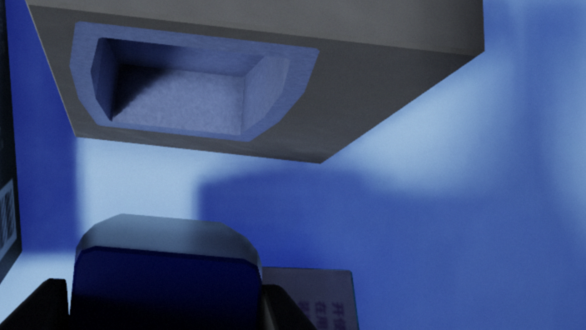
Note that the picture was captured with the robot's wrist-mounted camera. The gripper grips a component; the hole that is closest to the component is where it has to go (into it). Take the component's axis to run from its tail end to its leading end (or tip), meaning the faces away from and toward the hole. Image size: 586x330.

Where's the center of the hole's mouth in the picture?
(183, 96)
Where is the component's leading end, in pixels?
(170, 231)
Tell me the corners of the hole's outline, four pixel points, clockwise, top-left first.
(83, 35), (306, 60), (249, 136), (99, 120)
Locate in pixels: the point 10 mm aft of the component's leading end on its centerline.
(165, 288)
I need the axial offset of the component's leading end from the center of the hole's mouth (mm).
26.0
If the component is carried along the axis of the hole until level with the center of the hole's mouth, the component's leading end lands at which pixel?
(184, 93)
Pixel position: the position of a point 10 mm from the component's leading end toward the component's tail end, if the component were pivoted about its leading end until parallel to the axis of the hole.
(164, 289)
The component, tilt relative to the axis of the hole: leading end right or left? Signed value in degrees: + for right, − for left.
-0.8
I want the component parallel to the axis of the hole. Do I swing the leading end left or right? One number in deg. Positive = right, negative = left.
0.8
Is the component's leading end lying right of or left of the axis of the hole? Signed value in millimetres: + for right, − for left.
0.2
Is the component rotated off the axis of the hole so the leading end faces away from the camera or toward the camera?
Toward
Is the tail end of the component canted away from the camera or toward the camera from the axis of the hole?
Away
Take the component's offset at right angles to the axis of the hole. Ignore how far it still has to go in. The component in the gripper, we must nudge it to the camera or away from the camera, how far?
Away from the camera, 2.0 mm.
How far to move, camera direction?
2.0 mm away from the camera.
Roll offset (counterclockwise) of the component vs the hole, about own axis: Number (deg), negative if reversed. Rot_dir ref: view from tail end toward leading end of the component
2.2
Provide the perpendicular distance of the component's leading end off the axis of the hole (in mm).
2.0
